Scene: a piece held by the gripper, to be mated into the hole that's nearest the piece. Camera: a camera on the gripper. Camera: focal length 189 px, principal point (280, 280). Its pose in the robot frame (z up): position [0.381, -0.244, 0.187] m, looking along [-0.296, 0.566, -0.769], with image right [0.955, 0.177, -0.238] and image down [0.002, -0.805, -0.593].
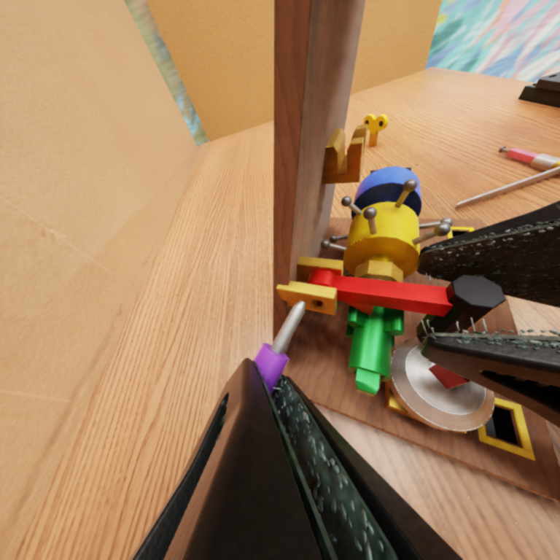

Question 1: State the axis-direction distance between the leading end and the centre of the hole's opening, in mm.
2.7 mm
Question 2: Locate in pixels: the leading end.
(303, 301)
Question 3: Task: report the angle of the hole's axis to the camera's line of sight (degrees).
62.7°
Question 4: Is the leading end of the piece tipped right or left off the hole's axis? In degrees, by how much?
Right, 11.5°
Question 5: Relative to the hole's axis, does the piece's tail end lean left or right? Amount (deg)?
Left, 11.5°
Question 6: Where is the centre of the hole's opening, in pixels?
(317, 304)
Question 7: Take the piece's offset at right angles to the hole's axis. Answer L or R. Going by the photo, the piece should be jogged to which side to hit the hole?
R
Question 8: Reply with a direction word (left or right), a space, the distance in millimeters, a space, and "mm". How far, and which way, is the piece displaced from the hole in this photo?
left 6.8 mm
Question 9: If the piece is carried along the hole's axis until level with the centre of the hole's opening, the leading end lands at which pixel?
(304, 296)
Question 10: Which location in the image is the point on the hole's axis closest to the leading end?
(316, 309)
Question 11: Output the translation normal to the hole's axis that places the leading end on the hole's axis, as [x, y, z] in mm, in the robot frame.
[5.5, -1.0, -5.4]
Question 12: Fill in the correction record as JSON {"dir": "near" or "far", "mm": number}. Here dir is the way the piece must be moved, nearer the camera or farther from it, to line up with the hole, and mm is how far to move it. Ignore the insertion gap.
{"dir": "far", "mm": 3.9}
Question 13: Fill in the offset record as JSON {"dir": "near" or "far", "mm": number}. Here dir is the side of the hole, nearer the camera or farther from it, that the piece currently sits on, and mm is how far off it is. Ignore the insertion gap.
{"dir": "near", "mm": 3.9}
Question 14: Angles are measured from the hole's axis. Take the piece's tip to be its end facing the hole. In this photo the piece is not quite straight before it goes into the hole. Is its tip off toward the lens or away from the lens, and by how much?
Toward the lens, 21.2°
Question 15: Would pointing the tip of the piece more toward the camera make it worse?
Yes
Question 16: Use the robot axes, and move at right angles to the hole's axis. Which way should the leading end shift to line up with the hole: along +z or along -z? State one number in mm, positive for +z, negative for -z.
-5.4
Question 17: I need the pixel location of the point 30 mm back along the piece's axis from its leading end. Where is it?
(270, 361)
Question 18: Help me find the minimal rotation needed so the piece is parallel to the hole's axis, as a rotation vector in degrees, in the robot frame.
[-17, 3, 17]
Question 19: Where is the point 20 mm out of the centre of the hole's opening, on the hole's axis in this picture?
(306, 345)
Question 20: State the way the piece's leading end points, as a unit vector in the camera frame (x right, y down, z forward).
[0.49, -0.86, 0.13]
